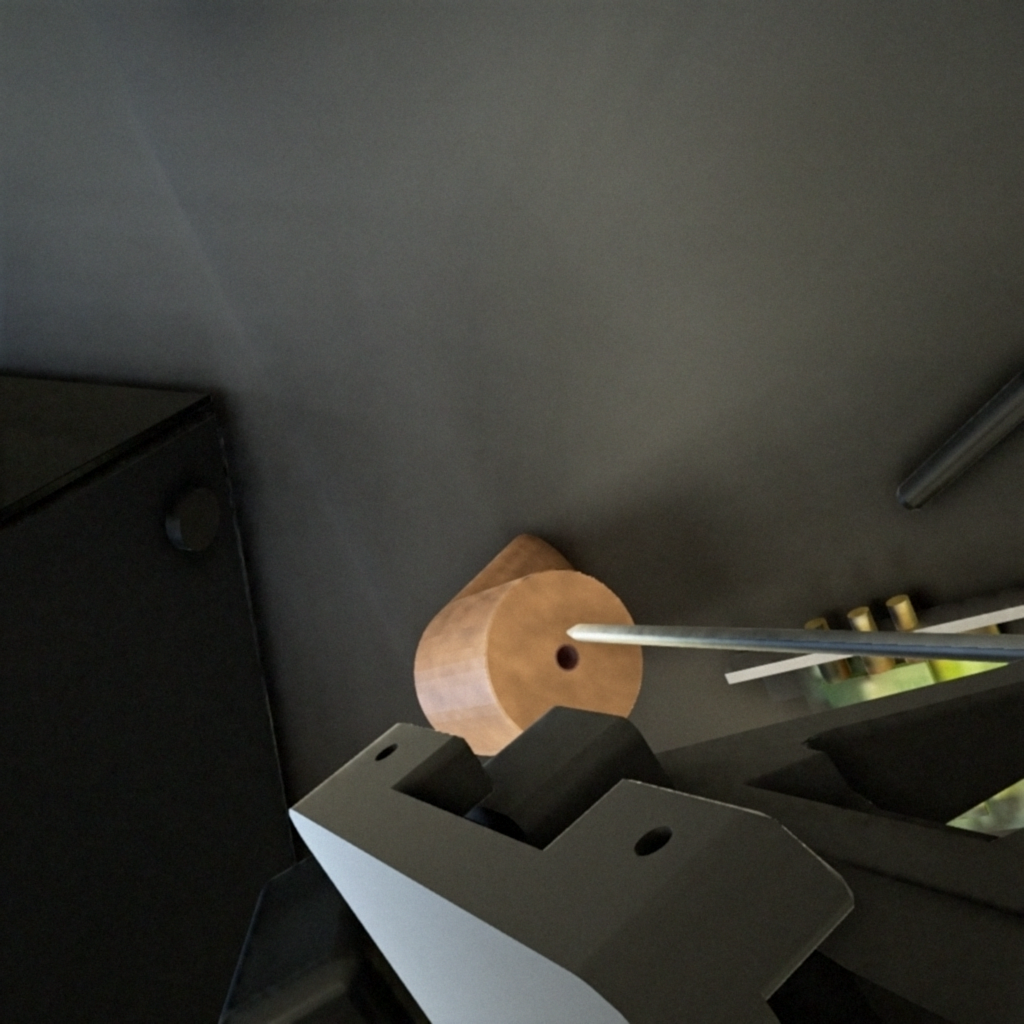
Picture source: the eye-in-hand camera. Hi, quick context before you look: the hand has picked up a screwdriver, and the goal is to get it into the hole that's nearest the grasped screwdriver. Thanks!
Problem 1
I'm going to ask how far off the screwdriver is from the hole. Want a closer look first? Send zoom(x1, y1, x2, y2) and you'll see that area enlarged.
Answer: zoom(510, 560, 630, 680)
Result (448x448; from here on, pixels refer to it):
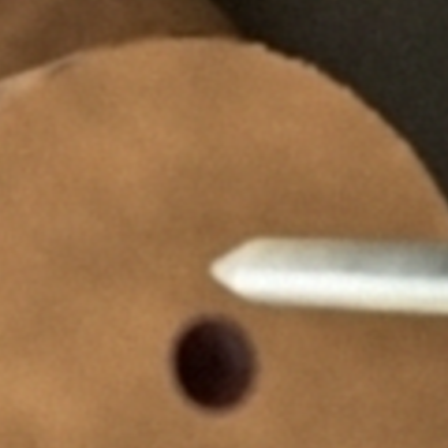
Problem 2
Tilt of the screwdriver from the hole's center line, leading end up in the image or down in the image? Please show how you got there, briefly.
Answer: Leading end at [217, 269]
20 mm back along its center line: [376, 276]
If it were straight, that would be at [381, 229]
The difference has a component of 44.8 px down in the image
At about 16.94 px/mm, that's 44.8 / 16.94 = 2.6 mm
Its rear end leans asin(2.6 / 20) = 7° that way, so its leading end points up in the image
Answer: Up
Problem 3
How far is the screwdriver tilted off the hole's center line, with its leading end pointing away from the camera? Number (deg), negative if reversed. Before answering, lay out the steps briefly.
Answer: If it were straight, the screwdriver would be seen about 30° from end-on
It's seen about 28° from end-on
Its rear end leans 30 - 28 = 2° closer to the camera, so its leading end points farther from the camera
Answer: 2
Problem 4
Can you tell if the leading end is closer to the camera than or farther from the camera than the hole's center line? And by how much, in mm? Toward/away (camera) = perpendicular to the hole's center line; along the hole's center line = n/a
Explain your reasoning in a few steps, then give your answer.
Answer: Leading end at [217, 269], hole at [213, 364]
Gap along the axis ≈ 5.6 mm
Pushed straight in, it lands at [175, 280]
Its miss has a component of 18.8 px closer to the camera
Scale that way ≈ 13.51 px/mm
Offset = 18.8 / 13.51 = 1.4 mm
Answer: 1.4 mm closer
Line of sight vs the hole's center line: 30°
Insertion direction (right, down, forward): [-0.45, 0.21, 0.87]
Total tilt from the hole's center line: 8°
